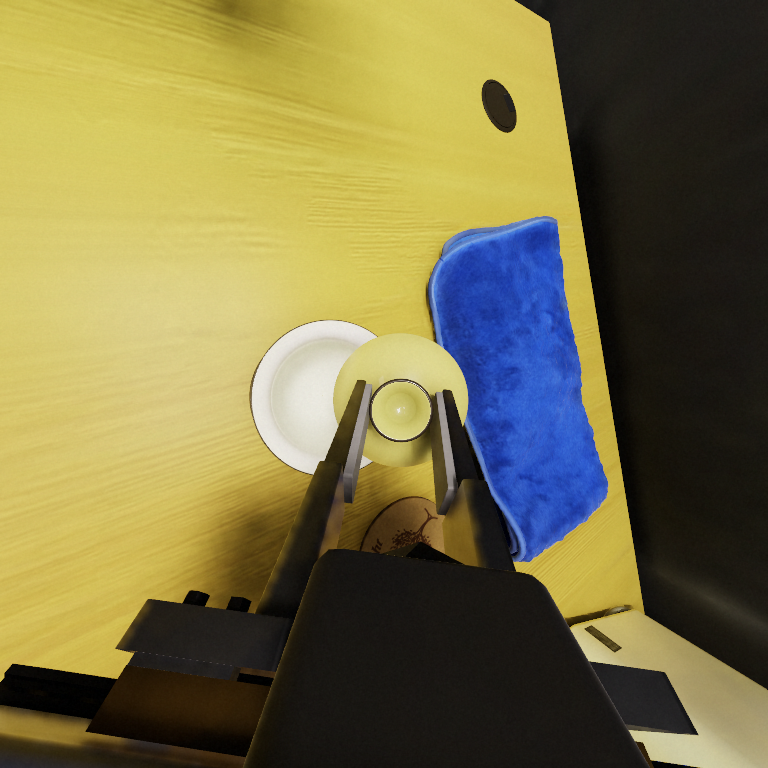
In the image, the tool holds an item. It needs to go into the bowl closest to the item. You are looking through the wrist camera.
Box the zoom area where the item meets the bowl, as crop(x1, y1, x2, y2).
crop(140, 220, 480, 560)
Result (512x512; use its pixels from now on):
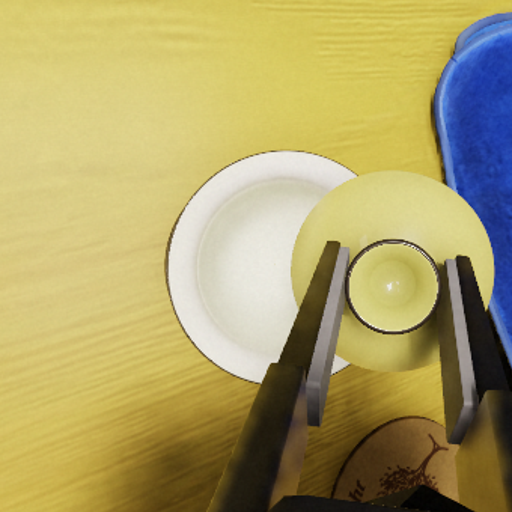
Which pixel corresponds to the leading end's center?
(391, 272)
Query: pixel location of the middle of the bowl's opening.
(300, 267)
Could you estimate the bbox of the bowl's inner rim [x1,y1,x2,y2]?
[174, 157, 396, 380]
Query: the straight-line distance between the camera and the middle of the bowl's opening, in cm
14.6 cm
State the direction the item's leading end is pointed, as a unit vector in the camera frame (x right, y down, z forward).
[0.05, -0.07, 1.00]
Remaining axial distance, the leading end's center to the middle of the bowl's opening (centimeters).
Hard to tell from nearly end-on: probably 1.5 to 3.1 cm. A side view would settle it.
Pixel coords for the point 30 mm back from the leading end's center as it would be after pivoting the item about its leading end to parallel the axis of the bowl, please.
(438, 275)
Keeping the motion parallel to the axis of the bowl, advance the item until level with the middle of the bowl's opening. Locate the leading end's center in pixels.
(369, 271)
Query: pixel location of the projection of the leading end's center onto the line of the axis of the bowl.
(314, 268)
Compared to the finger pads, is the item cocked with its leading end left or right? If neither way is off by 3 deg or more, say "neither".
neither
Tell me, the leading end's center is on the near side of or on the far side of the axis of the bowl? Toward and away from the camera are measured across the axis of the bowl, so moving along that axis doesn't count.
Far side
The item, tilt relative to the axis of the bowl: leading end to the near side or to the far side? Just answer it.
Far side
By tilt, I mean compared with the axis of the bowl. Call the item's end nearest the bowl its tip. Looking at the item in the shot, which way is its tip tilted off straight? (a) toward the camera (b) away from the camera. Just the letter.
b
